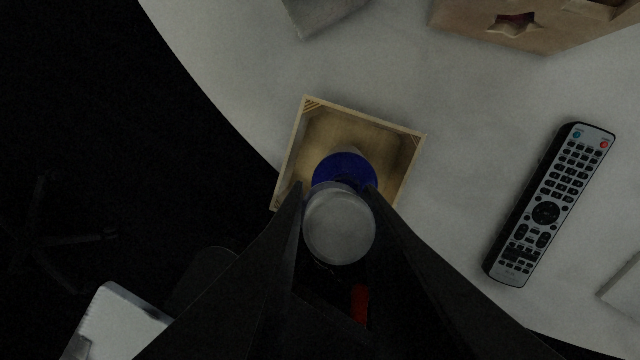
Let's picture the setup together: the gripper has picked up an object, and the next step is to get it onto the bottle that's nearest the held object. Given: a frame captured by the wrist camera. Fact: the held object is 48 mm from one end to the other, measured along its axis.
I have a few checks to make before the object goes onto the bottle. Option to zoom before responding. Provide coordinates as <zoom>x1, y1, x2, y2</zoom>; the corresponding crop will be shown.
<zoom>210, 130, 410, 330</zoom>
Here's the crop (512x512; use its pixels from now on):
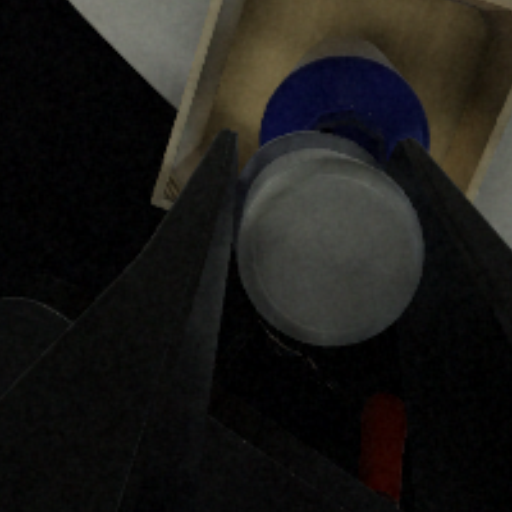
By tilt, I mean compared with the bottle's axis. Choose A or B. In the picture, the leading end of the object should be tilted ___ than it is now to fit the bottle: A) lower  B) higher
B
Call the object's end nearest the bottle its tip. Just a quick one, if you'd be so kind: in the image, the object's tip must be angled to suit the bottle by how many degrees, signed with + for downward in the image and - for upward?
-11°
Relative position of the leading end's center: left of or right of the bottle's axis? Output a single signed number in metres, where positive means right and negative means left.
-0.0071
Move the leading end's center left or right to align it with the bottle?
right
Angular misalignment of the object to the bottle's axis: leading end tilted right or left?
left
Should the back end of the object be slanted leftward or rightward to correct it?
It should be slanted leftward.
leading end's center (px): (306, 205)
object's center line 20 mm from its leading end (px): (315, 220)
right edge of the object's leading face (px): (380, 206)
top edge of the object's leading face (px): (306, 131)
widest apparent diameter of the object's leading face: 148 px
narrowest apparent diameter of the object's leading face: 145 px
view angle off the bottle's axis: 14°
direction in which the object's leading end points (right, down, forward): [-0.03, 0.01, 1.00]
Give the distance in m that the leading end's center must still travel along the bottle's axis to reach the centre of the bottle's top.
Can't tell exactly from nearly end-on: about 0.0270 to 0.0440 m. A side view would help.
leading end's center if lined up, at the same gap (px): (343, 211)
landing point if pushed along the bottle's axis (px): (315, 158)
